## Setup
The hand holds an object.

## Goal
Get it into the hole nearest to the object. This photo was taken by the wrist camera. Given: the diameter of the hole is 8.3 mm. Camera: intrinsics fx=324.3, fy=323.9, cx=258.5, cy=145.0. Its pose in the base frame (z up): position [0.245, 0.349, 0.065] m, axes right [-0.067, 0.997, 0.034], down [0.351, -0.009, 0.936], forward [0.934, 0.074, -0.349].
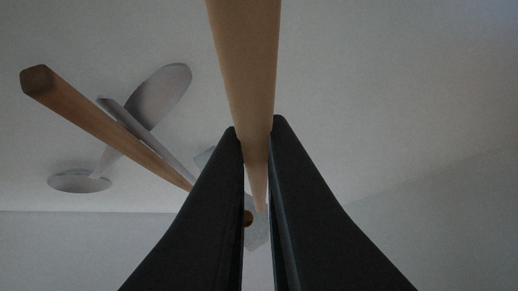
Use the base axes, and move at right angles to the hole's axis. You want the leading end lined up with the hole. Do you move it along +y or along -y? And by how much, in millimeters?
-y, 8.3 mm

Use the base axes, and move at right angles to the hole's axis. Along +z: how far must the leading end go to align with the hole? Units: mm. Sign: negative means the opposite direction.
2.8

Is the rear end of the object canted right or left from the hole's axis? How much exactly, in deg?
0°

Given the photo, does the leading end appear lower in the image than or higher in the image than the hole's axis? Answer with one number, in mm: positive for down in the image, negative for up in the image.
-3.1

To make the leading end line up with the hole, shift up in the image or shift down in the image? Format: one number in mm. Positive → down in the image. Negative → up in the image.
3.1

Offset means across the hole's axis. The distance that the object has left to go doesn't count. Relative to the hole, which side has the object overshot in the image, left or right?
Right

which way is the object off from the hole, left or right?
right

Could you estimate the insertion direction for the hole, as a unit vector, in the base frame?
[1.00, 0.09, 0.00]

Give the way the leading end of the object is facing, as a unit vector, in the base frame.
[1.00, 0.08, 0.00]

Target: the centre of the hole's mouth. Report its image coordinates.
[244, 218]

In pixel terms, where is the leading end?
[260, 209]

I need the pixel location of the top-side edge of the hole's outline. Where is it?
[244, 210]

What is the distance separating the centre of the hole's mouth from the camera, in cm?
17.1 cm

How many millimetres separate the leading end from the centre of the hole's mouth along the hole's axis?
Hard to tell from nearly end-on: about 1 to 19 mm. A side view would help.

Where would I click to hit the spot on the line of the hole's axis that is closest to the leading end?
[243, 215]

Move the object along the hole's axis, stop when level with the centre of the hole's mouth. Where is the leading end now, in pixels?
[260, 212]
